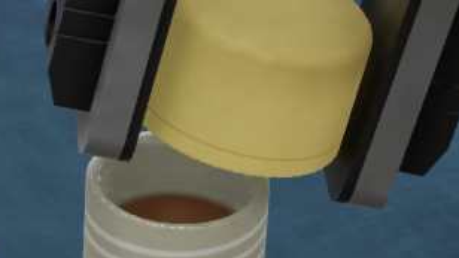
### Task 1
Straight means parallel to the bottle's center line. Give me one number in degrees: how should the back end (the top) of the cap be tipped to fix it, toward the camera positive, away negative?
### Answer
+3°
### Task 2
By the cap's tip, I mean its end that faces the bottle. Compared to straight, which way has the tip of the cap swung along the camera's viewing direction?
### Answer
Toward the camera
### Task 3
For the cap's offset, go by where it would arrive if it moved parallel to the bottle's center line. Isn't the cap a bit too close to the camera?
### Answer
No
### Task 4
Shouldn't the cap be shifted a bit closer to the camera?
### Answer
Yes
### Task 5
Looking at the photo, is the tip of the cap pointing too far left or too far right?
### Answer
It's pointing too far left.
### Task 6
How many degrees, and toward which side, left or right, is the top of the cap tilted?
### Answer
12 degrees, right
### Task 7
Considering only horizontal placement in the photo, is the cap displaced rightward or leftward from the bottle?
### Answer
It's displaced rightward.
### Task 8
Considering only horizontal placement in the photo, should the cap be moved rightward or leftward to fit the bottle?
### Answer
It should be moved leftward.
